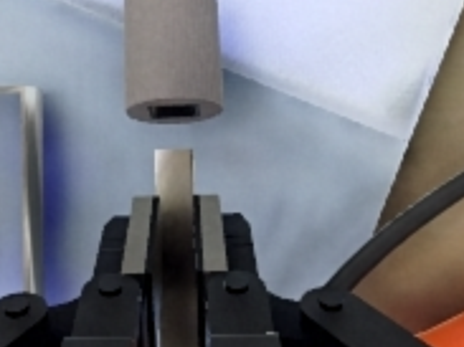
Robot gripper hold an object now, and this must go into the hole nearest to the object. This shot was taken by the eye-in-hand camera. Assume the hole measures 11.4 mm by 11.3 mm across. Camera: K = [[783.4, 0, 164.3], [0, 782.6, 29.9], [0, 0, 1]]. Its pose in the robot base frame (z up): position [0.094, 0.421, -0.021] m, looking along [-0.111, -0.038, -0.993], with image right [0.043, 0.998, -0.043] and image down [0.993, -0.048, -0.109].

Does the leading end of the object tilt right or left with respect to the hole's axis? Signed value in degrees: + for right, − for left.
0

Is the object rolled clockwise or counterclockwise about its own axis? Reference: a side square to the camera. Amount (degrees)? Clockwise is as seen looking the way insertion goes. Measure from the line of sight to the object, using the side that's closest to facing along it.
Unclear from this view: probably between 18 deg clockwise and 14 deg counterclockwise. A closer look or another angle would help.

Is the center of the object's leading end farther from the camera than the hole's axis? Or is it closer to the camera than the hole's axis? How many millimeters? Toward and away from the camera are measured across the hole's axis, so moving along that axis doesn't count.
Unclear from this view: somewhere between 2.0 mm closer and 9.0 mm farther. I'd look again from closer, or from another side.

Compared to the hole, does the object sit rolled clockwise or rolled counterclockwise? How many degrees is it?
Can't tell exactly from this view: somewhere between 19 deg clockwise and 14 deg counterclockwise. I'd look again from closer, or from another side.

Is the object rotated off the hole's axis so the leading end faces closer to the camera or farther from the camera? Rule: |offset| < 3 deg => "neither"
neither

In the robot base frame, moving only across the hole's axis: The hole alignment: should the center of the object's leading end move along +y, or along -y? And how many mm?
+y, 0.4 mm

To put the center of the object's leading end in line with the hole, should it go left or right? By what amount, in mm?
right, 0.3 mm

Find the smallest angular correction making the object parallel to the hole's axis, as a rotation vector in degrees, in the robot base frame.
[0, -1, 0]

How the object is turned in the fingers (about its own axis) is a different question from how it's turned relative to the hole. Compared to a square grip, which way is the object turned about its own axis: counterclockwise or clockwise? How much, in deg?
Hard to tell from this view: probably between 15 deg clockwise and 17 deg counterclockwise. A closer look or another angle would help.

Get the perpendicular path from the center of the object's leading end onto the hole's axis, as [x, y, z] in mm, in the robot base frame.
[-0.6, 0.4, 2.2]
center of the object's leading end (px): [174, 153]
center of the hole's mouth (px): [174, 111]
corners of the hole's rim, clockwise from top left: [152, 107], [194, 105], [195, 116], [155, 118]
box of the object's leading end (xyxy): [154, 148, 193, 157]
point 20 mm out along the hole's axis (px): [177, 184]
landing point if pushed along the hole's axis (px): [173, 113]
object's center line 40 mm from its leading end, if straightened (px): [180, 308]
